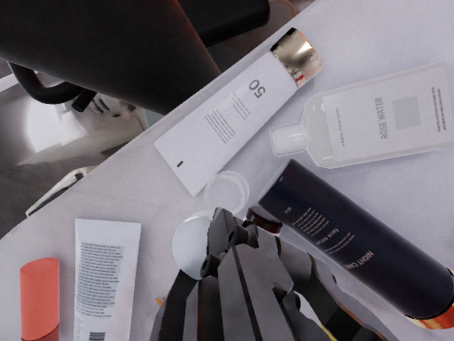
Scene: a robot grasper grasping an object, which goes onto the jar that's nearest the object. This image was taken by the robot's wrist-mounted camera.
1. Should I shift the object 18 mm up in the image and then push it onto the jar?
Not yet. Tilt the object's tail end 3 degrees down in the image, pivoting on its leading end. Then make that move, and push it straight on.
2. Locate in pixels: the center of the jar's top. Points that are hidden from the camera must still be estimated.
x=223, y=196
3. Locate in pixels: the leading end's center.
x=208, y=240
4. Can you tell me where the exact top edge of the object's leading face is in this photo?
x=209, y=210
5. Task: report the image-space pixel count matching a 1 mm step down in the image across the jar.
1.3
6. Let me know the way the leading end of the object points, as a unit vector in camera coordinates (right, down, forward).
[0.18, -0.04, 0.98]
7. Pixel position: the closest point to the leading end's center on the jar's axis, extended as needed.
x=208, y=210
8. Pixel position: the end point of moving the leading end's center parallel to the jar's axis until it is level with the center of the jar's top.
x=223, y=219
